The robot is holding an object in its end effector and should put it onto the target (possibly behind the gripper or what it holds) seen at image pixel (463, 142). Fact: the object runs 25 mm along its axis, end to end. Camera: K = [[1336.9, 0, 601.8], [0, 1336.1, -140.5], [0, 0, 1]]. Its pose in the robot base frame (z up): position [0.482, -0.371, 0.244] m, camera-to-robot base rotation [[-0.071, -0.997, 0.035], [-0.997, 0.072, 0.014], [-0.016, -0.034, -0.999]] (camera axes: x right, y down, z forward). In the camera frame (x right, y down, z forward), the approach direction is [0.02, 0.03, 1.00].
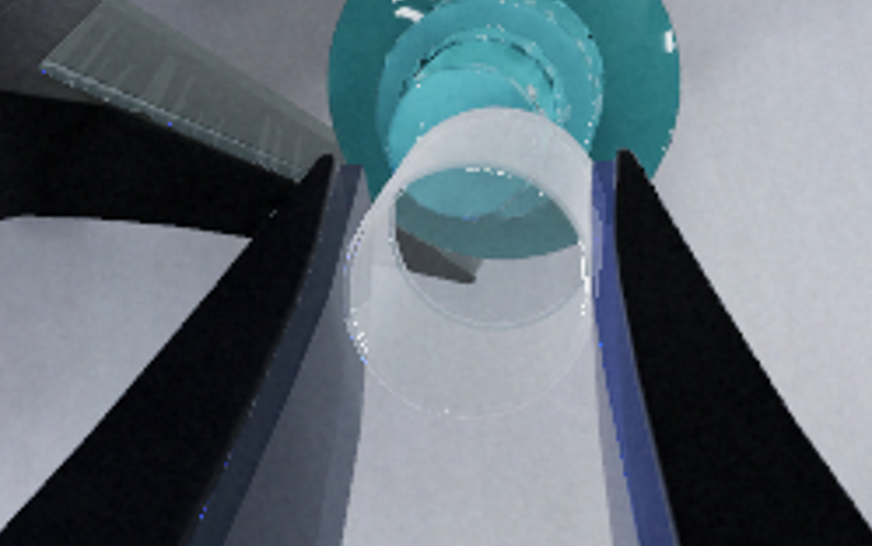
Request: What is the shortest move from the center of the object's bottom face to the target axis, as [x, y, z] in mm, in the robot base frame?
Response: [6.8, 3.0, 0.0]

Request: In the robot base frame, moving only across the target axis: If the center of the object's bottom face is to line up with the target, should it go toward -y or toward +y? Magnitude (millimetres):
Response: 3 mm +y

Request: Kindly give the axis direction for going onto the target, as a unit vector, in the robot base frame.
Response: [0.00, 0.00, -1.00]

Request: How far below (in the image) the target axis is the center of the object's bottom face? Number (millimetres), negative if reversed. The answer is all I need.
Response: +7

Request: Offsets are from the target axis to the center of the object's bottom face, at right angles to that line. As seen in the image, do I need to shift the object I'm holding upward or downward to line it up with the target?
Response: upward

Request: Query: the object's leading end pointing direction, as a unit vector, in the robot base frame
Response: [-0.01, 0.01, -1.00]

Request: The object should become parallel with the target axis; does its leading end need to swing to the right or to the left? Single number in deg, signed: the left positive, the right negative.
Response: -1

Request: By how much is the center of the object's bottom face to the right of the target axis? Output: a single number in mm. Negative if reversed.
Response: +3

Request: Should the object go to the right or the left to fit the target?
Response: It should go to the left.

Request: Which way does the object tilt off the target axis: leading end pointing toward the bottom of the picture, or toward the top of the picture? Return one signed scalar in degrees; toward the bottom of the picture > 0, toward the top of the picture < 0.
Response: +1

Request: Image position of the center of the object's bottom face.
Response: [497, 217]

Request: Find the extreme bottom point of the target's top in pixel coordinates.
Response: [462, 220]

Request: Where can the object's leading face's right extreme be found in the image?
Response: [607, 217]

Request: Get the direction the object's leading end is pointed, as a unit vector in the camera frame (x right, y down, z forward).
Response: [0.01, 0.05, 1.00]

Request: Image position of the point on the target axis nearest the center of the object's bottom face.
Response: [460, 146]

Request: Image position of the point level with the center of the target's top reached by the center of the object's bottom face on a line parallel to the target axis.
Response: [498, 213]

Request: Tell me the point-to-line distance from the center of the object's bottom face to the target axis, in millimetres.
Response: 7
